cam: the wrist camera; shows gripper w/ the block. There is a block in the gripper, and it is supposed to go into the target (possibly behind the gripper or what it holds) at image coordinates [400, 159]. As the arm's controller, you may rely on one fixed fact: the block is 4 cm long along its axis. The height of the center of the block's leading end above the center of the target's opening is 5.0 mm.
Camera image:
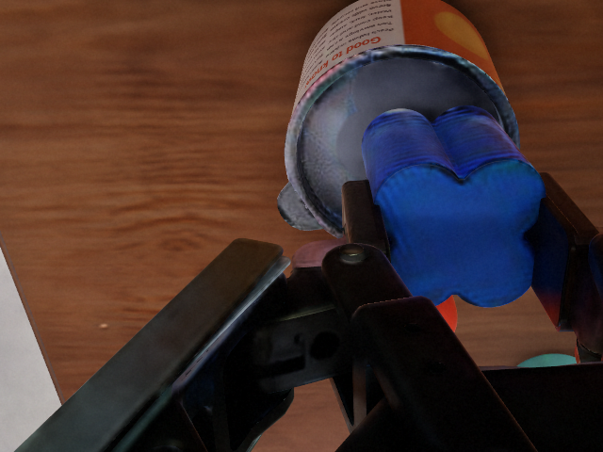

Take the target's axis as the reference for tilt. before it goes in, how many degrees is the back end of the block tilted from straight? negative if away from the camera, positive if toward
+6°
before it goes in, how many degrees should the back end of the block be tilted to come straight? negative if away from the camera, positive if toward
-6°
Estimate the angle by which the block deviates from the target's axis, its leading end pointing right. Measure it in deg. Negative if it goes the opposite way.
-6
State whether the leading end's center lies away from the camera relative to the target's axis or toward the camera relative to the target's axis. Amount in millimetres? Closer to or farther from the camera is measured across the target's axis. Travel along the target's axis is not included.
away, 2.4 mm
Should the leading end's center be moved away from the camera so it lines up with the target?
no
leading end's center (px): (429, 172)
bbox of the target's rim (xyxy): [297, 60, 507, 244]
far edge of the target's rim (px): (410, 244)
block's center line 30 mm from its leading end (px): (449, 219)
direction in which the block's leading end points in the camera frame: [0.01, -0.44, 0.90]
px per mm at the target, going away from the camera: 3.2
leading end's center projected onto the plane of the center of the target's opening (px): (428, 163)
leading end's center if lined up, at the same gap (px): (400, 167)
